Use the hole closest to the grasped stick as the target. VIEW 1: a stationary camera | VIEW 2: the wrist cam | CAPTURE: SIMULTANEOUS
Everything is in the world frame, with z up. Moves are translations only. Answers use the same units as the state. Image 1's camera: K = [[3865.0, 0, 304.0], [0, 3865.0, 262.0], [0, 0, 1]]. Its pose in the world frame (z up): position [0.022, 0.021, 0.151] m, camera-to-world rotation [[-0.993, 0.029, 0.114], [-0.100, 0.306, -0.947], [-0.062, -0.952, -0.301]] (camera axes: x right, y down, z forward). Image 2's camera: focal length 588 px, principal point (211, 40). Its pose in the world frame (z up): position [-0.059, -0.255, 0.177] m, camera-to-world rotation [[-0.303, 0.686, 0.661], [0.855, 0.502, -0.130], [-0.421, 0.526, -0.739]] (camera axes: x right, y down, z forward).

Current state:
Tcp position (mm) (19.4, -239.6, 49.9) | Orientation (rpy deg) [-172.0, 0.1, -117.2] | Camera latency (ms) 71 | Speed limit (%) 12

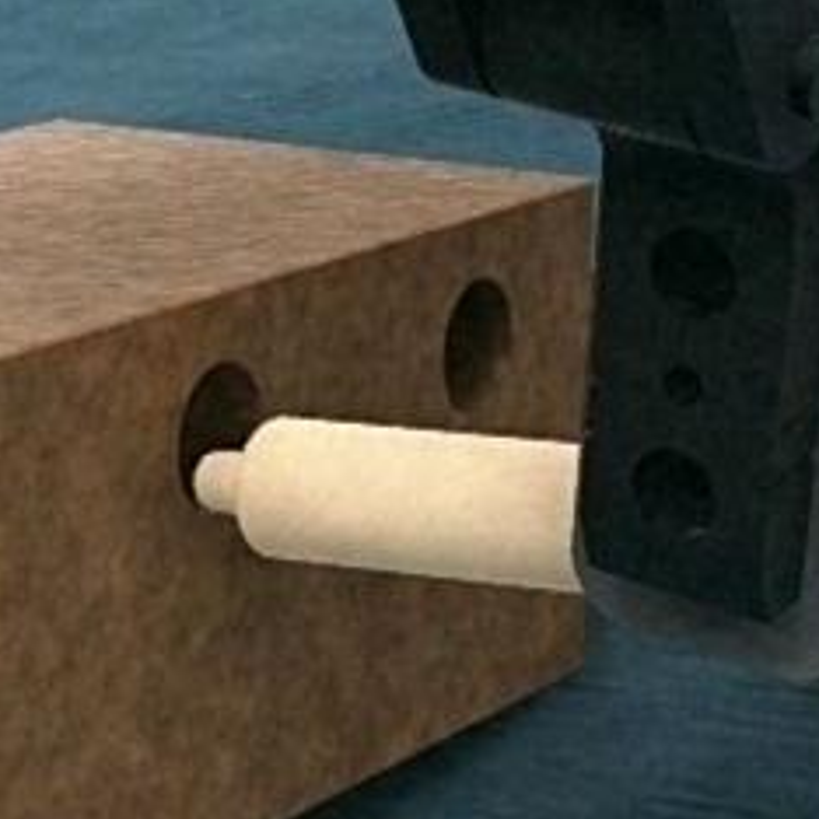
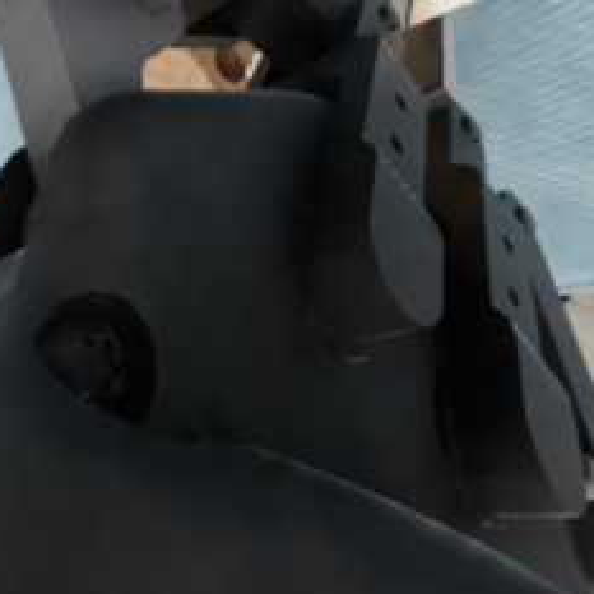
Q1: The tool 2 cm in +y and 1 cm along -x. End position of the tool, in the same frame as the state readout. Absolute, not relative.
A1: (9.4, -219.6, 49.9)

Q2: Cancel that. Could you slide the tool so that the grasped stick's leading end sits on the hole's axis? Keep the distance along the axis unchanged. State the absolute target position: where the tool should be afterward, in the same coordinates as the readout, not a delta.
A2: (16.6, -245.4, 50.9)
